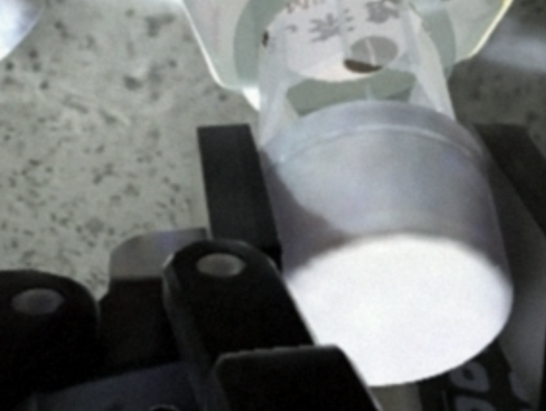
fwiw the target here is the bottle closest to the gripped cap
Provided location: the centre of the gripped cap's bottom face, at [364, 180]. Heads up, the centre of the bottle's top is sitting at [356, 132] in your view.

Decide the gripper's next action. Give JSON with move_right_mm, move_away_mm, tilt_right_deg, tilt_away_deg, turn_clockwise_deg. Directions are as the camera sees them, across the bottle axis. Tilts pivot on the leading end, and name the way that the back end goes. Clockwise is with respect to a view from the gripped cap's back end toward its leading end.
{"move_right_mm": -0.1, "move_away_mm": -3.4, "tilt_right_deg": -1, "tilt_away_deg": -12, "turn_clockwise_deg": 0}
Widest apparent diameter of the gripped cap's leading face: 240 px
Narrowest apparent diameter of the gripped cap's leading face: 152 px
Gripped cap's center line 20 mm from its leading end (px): [385, 306]
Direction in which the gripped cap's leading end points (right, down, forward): [-0.03, -0.67, 0.74]
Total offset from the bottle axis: 3.4 mm
